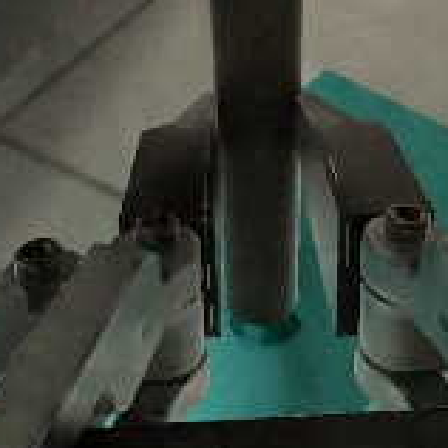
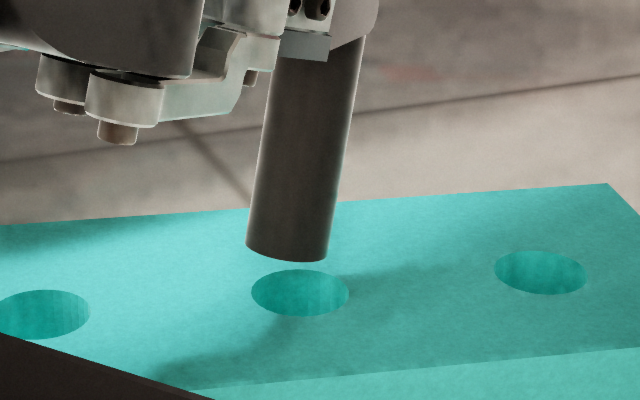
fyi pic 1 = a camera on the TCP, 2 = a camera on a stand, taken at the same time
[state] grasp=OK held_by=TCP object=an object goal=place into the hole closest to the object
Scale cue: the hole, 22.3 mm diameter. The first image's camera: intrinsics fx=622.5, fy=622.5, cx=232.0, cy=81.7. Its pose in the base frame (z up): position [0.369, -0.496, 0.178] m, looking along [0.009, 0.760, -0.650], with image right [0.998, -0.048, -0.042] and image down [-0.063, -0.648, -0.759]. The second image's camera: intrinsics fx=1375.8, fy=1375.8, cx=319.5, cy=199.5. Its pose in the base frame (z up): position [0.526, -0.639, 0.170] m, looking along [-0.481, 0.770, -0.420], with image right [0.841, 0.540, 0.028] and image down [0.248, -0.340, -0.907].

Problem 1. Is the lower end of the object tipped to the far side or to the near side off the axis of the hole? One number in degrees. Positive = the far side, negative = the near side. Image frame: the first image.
-13
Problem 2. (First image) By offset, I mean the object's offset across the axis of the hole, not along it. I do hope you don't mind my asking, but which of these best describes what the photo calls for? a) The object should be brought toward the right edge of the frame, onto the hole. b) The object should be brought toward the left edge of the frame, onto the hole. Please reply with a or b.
a
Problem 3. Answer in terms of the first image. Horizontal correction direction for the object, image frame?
right
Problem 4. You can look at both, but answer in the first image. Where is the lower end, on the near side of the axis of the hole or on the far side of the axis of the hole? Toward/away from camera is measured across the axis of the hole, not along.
Near side
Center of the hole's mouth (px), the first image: (264, 307)
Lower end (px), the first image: (260, 297)
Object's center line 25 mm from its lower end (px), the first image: (259, 221)
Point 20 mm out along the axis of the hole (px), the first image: (263, 265)
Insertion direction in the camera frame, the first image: [0.04, 0.76, 0.65]
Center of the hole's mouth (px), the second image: (300, 292)
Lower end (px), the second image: (285, 248)
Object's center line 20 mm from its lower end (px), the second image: (300, 162)
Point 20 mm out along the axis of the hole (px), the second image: (301, 213)
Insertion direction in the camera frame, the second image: [-0.03, 0.91, 0.42]
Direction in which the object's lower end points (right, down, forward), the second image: [-0.16, 0.95, 0.25]
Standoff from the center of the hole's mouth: 12.5 mm
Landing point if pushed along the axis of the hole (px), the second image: (284, 297)
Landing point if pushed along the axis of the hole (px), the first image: (260, 322)
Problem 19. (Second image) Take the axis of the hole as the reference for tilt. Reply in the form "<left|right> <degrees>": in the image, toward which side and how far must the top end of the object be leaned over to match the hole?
left 8
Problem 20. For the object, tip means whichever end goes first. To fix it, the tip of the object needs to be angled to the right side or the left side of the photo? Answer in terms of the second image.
It needs to be angled to the right side.
